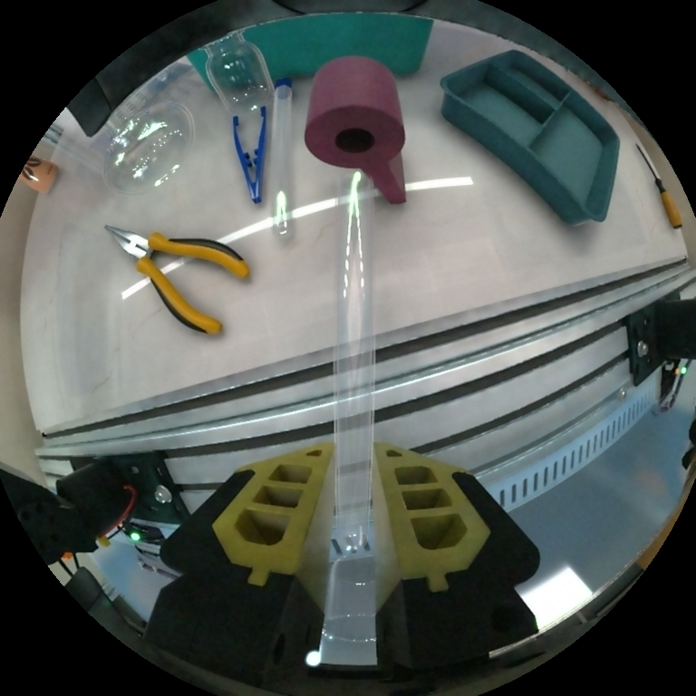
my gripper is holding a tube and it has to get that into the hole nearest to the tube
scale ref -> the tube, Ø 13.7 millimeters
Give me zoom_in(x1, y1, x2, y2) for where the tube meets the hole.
zoom_in(290, 110, 520, 340)
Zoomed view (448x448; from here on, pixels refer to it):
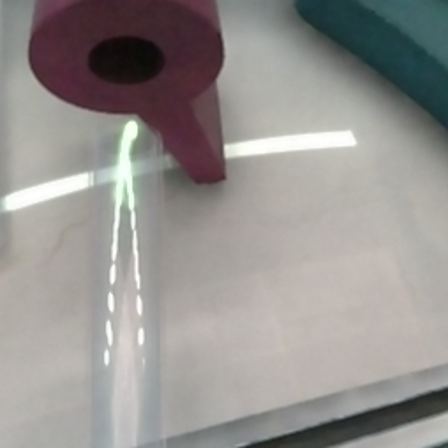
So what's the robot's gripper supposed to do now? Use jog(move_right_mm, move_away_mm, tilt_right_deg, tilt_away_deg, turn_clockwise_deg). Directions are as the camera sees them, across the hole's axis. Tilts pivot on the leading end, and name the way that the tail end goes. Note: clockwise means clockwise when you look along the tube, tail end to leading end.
jog(0.4, 0.6, 0, -1, 0)
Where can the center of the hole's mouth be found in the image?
(126, 61)
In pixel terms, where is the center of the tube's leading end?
(125, 139)
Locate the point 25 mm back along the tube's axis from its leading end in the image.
(125, 255)
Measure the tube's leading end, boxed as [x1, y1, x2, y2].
[88, 119, 161, 157]
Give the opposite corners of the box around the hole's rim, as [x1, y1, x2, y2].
[87, 35, 165, 84]
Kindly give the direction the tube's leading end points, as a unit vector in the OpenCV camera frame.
[0.00, -1.00, -0.05]
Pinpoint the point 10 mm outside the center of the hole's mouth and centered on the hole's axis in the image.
(126, 94)
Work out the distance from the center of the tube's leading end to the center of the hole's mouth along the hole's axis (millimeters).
23
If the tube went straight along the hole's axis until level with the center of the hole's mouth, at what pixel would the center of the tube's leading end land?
(124, 59)
